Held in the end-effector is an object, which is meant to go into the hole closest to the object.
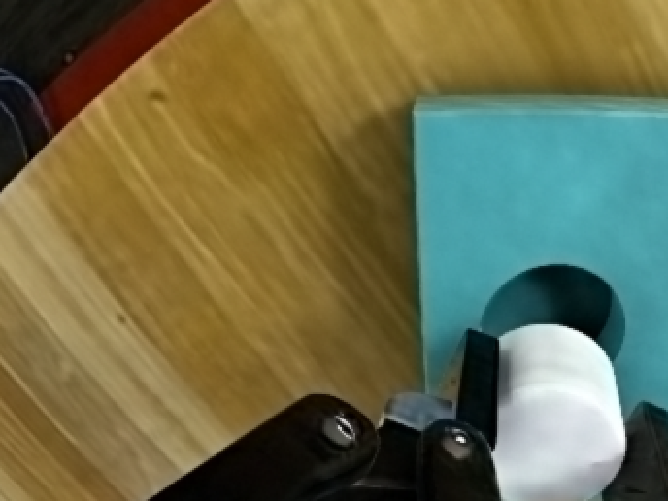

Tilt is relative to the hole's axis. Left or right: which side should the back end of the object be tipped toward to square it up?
Right
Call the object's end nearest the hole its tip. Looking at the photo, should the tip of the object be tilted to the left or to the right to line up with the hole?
To the left.
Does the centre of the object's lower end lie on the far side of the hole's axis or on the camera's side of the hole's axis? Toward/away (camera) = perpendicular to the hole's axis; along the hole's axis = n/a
Far side
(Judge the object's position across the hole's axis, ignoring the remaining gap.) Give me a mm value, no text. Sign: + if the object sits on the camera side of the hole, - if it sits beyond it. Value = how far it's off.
-7.6
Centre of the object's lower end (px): (543, 387)
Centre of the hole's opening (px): (553, 333)
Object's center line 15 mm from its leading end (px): (545, 424)
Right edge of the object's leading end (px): (613, 371)
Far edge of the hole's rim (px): (568, 392)
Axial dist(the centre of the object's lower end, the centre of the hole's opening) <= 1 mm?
No
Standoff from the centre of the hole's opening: 10.6 mm
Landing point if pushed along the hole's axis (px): (537, 364)
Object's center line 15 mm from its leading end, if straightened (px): (552, 423)
